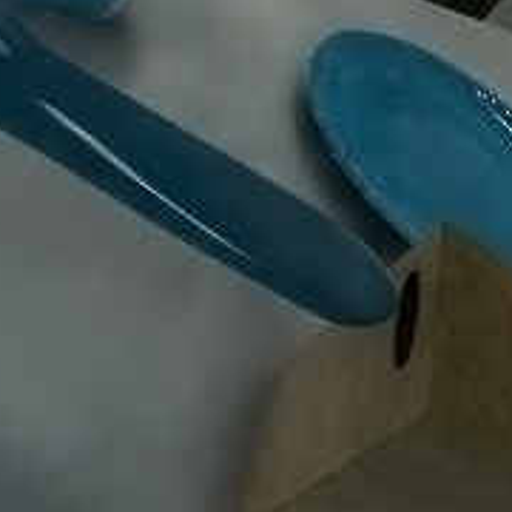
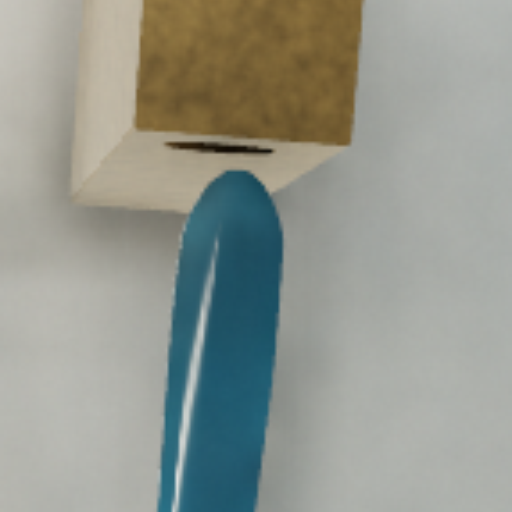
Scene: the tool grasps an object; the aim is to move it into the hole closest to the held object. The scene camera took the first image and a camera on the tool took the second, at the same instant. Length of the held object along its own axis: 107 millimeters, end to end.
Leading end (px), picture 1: (394, 306)
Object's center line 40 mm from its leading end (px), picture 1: (76, 118)
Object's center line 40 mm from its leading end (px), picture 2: (210, 497)
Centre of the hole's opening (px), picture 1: (407, 316)
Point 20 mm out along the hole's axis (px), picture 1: (260, 230)
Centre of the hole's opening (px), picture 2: (219, 148)
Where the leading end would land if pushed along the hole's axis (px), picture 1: (418, 320)
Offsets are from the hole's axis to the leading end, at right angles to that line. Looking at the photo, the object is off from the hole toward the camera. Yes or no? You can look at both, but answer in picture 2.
Yes
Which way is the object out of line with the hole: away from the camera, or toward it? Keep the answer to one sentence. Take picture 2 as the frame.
It is out of line toward the camera.
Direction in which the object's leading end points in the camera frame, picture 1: [0.84, 0.52, 0.11]
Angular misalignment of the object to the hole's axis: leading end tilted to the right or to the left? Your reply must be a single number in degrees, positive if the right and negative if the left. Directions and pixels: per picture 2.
0
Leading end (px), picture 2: (238, 171)
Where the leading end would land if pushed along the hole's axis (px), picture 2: (240, 144)
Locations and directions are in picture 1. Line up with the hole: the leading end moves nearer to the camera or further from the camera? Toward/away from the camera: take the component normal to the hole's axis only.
Further
